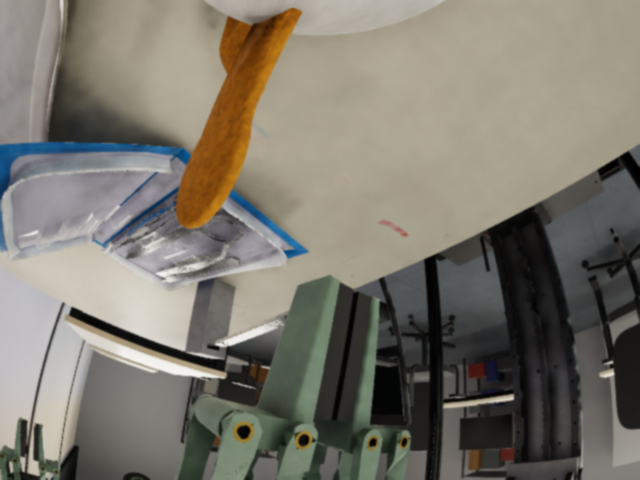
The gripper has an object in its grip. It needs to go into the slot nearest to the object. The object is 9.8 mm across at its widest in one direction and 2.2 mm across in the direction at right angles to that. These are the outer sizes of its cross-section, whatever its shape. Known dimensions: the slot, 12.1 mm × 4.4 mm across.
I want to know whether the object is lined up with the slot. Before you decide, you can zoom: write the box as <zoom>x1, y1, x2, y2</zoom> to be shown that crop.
<zoom>160, 290, 260, 390</zoom>
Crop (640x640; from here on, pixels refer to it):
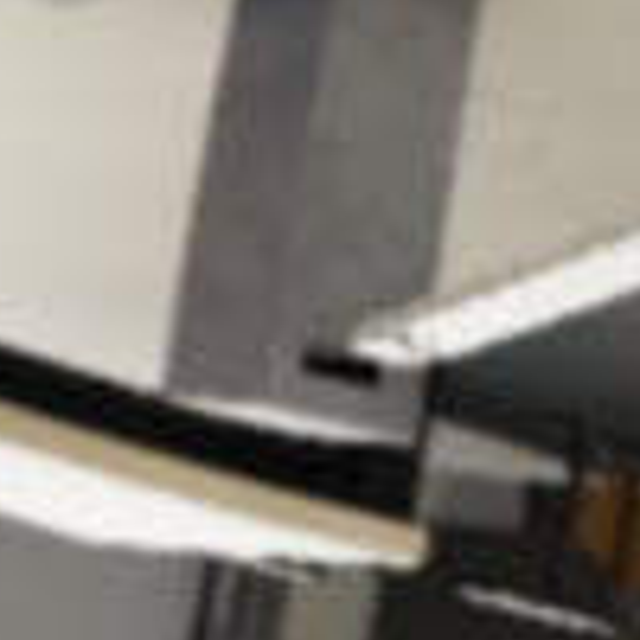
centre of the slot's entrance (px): (341, 363)
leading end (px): (380, 351)
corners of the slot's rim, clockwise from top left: (305, 335), (382, 356), (377, 390), (300, 370)
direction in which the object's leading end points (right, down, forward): [-0.65, 0.43, 0.63]
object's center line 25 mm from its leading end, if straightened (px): (523, 352)
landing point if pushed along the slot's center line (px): (286, 348)
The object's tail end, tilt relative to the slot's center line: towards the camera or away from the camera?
towards
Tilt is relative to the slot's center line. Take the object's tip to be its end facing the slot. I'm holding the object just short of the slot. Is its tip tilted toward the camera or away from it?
Away from the camera.
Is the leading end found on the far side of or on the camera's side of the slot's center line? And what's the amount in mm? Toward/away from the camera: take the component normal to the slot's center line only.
8 mm to the camera's side
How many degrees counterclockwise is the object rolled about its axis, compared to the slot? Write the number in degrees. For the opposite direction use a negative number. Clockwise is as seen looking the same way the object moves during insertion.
-2
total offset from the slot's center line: 8 mm
